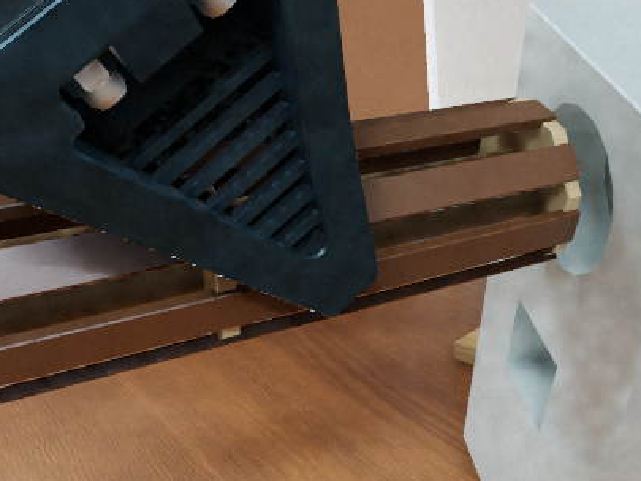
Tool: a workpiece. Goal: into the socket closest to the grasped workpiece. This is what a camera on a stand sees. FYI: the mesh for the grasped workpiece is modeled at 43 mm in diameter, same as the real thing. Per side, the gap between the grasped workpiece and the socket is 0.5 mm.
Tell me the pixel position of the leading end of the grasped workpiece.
[528, 181]

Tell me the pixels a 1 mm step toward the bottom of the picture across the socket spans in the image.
3.8

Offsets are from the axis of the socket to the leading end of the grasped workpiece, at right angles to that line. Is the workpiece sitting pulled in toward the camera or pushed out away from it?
Pushed out away from the camera, 4 mm.

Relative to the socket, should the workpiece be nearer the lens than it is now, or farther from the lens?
Nearer

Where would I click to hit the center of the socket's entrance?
[569, 190]

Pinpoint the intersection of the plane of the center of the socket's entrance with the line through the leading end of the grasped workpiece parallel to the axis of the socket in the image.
[561, 177]

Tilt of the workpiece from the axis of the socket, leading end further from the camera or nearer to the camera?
Further

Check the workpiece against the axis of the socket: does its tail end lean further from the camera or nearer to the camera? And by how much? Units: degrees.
Nearer, 11.9°

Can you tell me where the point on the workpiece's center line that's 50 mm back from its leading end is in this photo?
[354, 217]

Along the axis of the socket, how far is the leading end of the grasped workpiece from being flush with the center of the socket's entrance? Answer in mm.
10 mm

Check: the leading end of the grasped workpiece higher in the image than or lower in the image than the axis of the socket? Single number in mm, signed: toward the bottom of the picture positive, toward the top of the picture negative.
-4

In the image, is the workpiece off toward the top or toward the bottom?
Top

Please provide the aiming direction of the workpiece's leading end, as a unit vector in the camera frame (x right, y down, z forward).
[0.89, -0.23, 0.39]
